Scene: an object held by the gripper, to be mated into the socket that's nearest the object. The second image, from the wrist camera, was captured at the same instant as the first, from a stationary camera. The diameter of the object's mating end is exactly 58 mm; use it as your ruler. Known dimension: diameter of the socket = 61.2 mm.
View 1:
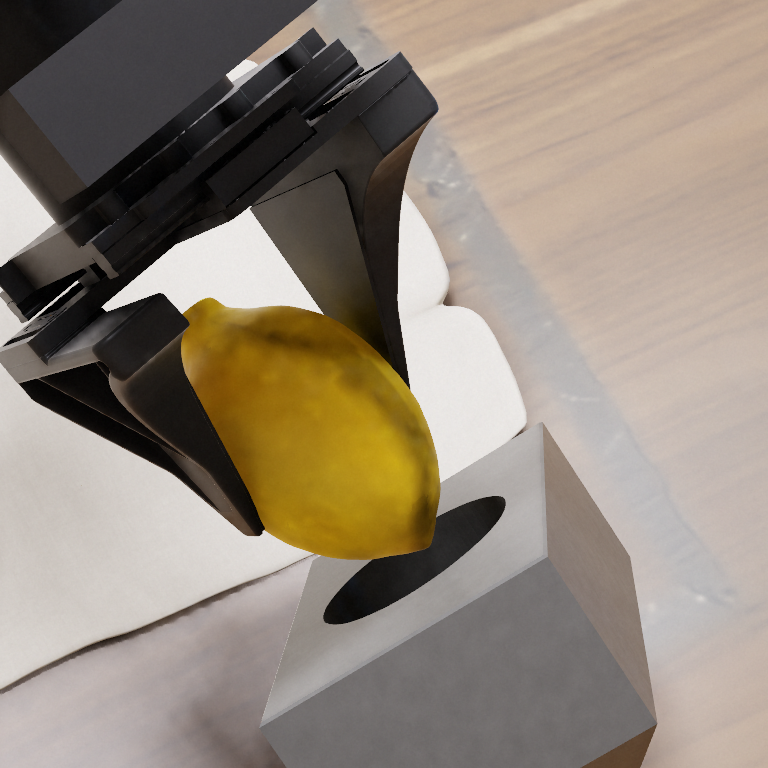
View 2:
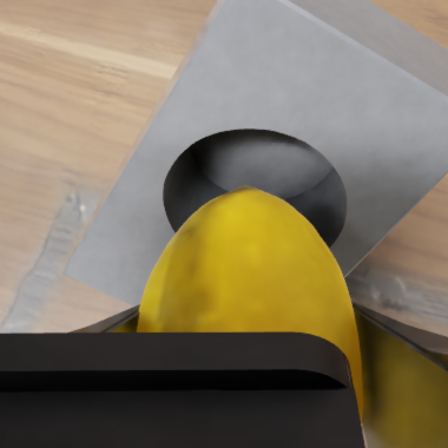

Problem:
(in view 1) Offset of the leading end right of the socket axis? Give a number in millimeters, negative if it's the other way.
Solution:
6
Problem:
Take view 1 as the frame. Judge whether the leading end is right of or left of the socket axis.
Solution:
Right
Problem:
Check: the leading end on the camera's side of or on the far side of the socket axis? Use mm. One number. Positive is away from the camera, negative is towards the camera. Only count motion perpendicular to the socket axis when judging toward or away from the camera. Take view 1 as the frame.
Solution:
-9
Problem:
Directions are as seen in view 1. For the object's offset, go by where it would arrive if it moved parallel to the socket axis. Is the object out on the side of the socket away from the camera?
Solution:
No
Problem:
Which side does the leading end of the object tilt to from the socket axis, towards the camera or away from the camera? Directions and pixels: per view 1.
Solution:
Towards
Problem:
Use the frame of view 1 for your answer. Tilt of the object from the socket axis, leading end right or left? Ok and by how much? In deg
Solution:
12° right
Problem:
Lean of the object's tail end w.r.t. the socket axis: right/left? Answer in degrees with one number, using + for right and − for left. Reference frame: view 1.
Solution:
-12
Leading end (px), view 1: (429, 546)
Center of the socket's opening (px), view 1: (413, 559)
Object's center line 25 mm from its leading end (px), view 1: (365, 484)
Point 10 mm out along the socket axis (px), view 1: (394, 530)
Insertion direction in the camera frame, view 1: [0.55, 0.82, 0.16]
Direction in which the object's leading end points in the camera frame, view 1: [0.71, 0.68, -0.19]
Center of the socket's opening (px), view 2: (254, 206)
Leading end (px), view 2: (245, 186)
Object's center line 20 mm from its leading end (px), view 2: (245, 247)
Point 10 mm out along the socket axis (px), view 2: (251, 227)
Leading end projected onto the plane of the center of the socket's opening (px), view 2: (246, 181)
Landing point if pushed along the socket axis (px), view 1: (434, 554)
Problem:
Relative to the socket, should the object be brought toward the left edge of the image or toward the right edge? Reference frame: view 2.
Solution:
It should be brought toward the right edge.
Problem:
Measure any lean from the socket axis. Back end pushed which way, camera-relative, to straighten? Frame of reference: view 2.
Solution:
Toward the camera.
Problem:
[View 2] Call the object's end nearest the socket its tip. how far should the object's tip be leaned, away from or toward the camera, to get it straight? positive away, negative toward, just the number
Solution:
+23°
